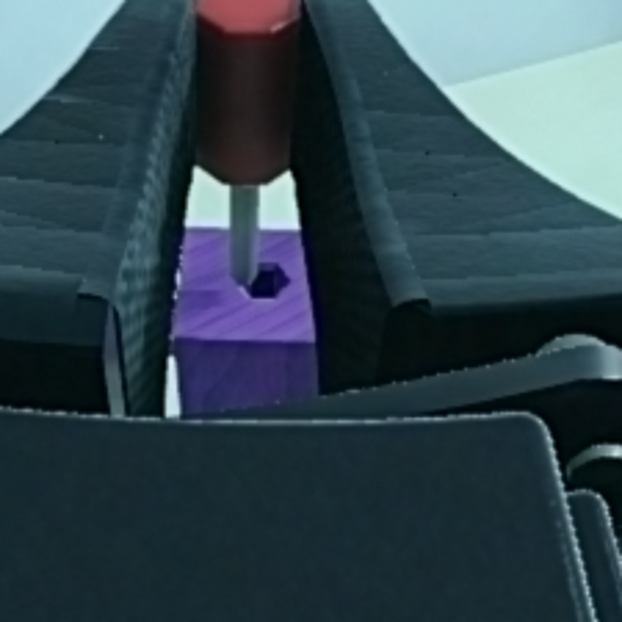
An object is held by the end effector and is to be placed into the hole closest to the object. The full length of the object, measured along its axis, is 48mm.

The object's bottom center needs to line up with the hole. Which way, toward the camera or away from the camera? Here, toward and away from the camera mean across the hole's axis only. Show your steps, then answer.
Bottom at [242, 282], hole at [262, 280]
Gap along the axis ≈ 2.7 mm
Pushed straight in, it lands at [242, 295]
Its miss has a component of 14.6 px toward the camera
Scale that way ≈ 5.17 px/mm
Offset = 14.6 / 5.17 = 2.8 mm
Final answer: Away
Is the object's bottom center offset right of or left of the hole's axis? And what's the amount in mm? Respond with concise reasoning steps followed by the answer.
Bottom at [242, 282], hole at [262, 280]
Gap along the axis ≈ 2.7 mm
Pushed straight in, it lands at [242, 295]
Its miss has a component of 19.3 px left
Scale that way ≈ 7.07 px/mm
Offset = 19.3 / 7.07 = 2.7 mm
Final answer: Left, 2.7 mm
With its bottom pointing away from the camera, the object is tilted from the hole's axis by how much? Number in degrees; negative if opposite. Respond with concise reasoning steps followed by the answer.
If it were straight, the object would be seen about 41° from end-on
It's seen about 42° from end-on
Its tail end leans 42 - 41 = 1° away from the camera, so its bottom points toward the camera
Final answer: -1
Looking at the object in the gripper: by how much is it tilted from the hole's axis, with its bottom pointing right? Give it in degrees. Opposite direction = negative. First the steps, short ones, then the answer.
Bottom at [242, 282]
30 mm back along its center line: [245, 120]
If it were straight, that would be at [241, 123]
The difference has a component of 4.4 px right
At about 8.19 px/mm, that's 4.4 / 8.19 = 0.5 mm
Its tail end leans asin(0.5 / 30) = 1° that way, so its bottom points left
Final answer: -1
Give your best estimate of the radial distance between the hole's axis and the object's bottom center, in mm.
3.9 mm
